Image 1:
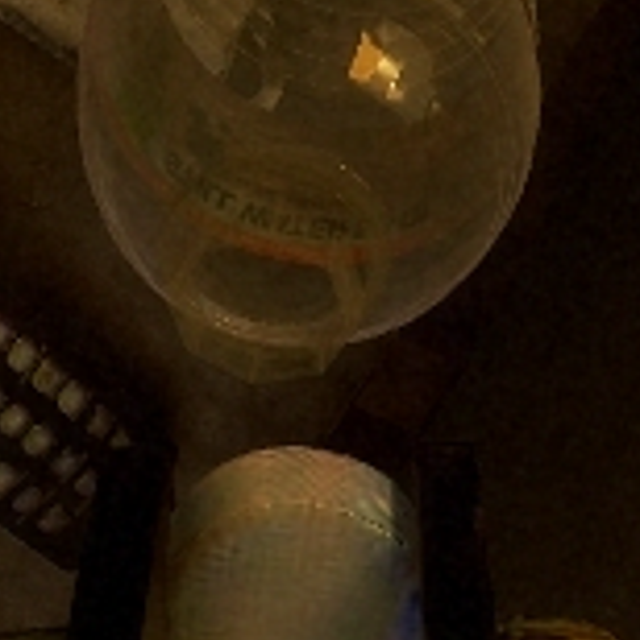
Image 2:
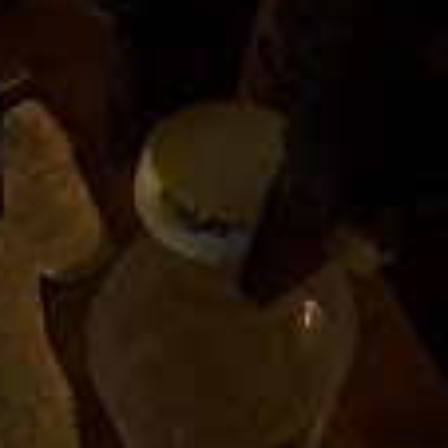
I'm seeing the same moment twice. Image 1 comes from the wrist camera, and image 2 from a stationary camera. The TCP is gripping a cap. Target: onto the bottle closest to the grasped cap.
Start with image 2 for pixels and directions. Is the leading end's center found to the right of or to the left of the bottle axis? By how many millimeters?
left, 0.4 mm

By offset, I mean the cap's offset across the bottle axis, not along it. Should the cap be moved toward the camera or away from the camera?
away from the camera

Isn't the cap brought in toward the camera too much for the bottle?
Yes

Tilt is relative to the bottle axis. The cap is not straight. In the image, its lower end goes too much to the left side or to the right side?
left
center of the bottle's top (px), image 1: (260, 310)
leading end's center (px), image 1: (296, 555)
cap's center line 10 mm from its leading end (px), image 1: (294, 612)
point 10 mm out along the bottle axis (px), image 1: (249, 361)
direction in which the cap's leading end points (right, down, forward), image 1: [-0.01, -0.59, 0.81]
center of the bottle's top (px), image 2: (229, 240)
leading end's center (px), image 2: (227, 196)
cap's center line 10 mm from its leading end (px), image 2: (238, 164)
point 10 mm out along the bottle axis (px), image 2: (229, 215)
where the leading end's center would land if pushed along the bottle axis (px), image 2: (227, 284)
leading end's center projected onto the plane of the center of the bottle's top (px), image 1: (330, 360)
